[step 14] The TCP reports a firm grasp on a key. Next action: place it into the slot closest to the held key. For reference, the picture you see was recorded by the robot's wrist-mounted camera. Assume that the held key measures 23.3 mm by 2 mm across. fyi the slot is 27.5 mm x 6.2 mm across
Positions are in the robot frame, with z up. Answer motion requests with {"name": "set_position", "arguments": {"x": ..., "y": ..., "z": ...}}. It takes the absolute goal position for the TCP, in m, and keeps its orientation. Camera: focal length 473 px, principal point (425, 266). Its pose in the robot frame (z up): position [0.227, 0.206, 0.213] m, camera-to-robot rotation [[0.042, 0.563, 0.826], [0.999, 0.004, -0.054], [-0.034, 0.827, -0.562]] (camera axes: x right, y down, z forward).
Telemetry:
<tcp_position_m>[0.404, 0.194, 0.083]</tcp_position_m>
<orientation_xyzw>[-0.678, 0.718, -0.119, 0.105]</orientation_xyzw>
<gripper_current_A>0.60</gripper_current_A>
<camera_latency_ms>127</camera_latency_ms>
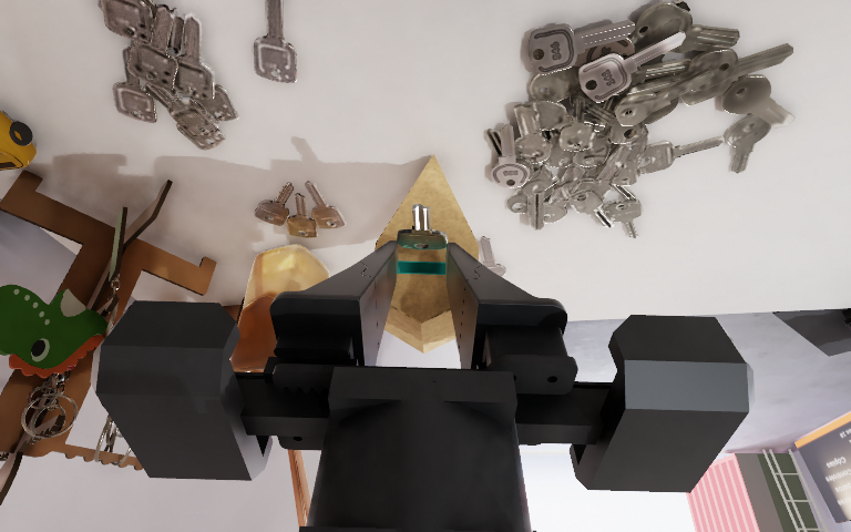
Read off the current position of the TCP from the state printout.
[0.404, 0.194, 0.083]
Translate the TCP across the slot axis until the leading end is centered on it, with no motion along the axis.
{"name": "set_position", "arguments": {"x": 0.404, "y": 0.194, "z": 0.085}}
